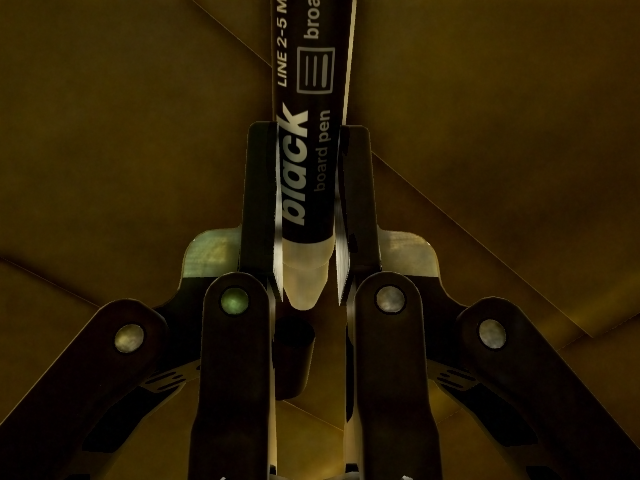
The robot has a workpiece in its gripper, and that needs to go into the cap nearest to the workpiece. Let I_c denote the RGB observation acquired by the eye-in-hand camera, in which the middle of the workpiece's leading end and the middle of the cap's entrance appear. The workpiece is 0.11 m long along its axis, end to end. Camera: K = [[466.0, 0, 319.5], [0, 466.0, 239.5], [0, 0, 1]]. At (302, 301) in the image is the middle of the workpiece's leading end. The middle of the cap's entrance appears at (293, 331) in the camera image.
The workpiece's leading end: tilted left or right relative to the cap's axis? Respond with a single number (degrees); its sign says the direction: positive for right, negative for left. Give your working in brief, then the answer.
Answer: Leading end at (302, 301)
50 mm back along its center line: (308, 155)
If it were straight, that would be at (341, 156)
The difference has a component of 32.5 px left
At about 3.89 px/mm, that's 32.5 / 3.89 = 8.4 mm
Its tail end leans asin(8.4 / 50) = 10° that way, so its leading end points right
Answer: 10

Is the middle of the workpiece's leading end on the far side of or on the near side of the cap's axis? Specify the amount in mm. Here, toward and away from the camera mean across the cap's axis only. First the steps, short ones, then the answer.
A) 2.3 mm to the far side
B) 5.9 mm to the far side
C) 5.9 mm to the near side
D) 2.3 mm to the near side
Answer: Leading end at (302, 301), cap at (293, 331)
Gap along the axis ≈ 15.8 mm
Pushed straight in, it lands at (293, 337)
Its miss has a component of 4.8 px to the near side
Scale that way ≈ 2.1 px/mm
Offset = 4.8 / 2.1 = 2.3 mm
Answer: D

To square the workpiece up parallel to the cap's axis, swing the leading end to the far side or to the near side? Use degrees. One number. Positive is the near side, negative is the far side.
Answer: 4
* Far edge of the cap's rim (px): (297, 317)
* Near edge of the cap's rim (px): (289, 347)
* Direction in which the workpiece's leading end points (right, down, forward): [-0.05, 0.82, 0.57]
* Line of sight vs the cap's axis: 47 degrees
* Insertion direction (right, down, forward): [-0.22, 0.82, 0.53]
